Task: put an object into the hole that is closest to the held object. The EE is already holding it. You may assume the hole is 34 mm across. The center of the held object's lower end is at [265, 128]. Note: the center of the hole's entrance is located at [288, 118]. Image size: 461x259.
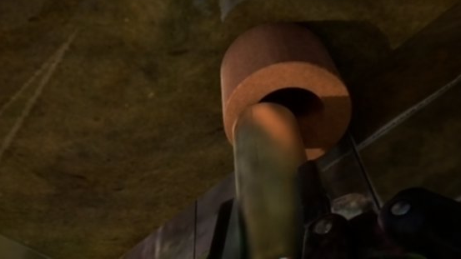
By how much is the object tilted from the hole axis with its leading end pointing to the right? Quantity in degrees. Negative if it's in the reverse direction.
1

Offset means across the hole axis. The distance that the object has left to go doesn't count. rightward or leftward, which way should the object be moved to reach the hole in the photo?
rightward

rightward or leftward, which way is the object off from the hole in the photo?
leftward

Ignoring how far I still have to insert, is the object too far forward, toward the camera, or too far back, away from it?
It's too far back.

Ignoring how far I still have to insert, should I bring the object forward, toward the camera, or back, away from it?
I should bring it forward.

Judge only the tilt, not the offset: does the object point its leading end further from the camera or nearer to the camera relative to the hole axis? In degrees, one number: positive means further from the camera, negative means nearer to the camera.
2

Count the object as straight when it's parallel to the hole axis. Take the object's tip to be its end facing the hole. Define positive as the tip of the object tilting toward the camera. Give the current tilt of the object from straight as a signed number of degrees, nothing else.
-2
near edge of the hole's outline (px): [281, 87]
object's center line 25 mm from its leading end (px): [271, 166]
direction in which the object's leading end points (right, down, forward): [-0.07, -0.50, 0.86]
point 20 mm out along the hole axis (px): [296, 148]
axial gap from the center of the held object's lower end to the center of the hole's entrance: 1 mm
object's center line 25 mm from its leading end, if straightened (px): [272, 167]
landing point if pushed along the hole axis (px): [264, 126]
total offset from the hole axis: 11 mm
